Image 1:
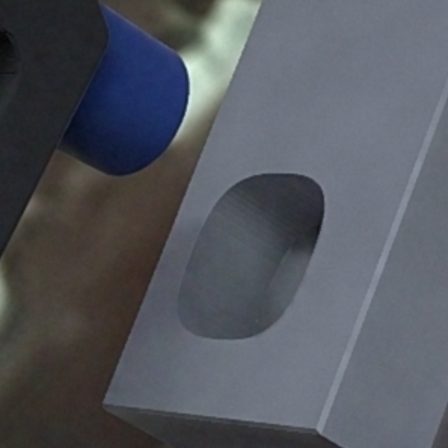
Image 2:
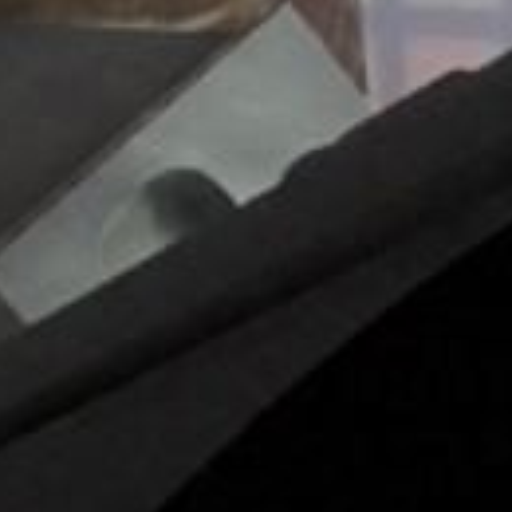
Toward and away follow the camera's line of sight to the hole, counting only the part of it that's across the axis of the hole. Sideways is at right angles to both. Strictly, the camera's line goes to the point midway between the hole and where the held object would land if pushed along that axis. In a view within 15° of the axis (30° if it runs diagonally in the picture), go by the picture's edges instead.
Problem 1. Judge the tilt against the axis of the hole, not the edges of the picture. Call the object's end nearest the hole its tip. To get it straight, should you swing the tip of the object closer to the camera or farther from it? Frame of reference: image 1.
closer

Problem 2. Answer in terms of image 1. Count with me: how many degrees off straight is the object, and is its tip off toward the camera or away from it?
6 degrees, away from the camera.

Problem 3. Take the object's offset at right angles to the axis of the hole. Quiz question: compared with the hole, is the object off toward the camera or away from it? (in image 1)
Toward it

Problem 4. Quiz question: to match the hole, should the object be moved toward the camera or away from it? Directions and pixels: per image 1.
Away from it

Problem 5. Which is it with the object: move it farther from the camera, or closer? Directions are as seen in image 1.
Move it farther from the camera, 1.5 mm.

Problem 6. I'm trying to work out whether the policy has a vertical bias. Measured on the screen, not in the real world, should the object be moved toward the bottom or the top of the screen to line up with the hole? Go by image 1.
Bottom

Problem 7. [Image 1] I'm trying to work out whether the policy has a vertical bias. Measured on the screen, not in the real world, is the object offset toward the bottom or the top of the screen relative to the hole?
Top

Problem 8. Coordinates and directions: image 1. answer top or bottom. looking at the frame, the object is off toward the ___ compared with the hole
top

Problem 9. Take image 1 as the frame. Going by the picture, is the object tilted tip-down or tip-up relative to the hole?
tip-up

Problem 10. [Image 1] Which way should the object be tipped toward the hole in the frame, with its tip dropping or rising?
dropping

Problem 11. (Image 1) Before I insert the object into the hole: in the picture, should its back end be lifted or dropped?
Lifted
